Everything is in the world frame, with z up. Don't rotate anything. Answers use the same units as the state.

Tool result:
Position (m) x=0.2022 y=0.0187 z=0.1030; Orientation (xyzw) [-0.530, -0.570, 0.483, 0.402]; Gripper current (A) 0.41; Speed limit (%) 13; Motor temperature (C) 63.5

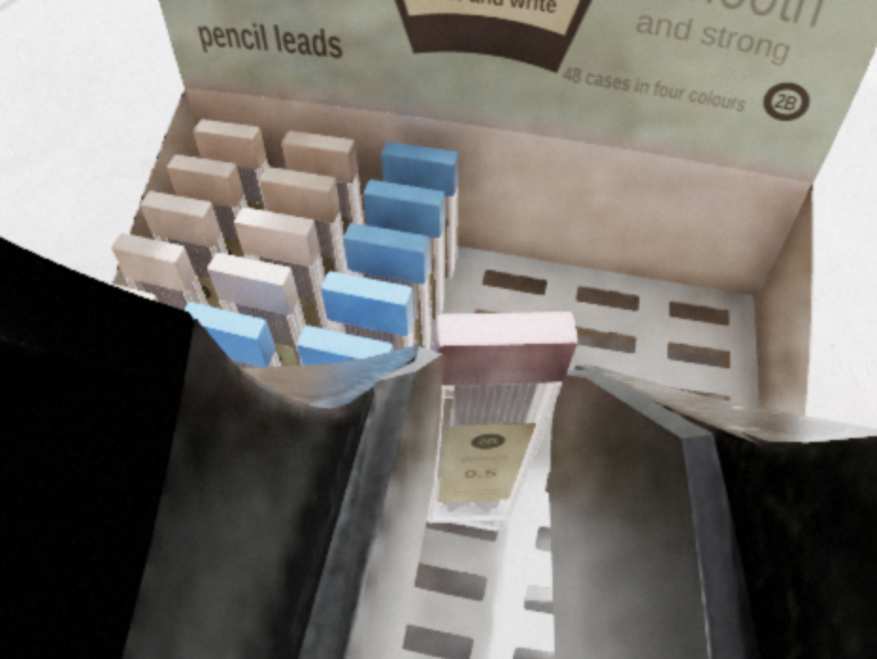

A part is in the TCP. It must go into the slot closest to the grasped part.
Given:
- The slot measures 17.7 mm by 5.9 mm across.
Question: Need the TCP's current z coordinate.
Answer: 0.1030 m
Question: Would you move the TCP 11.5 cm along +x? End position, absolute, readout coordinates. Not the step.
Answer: x=0.3172 y=0.0187 z=0.1030
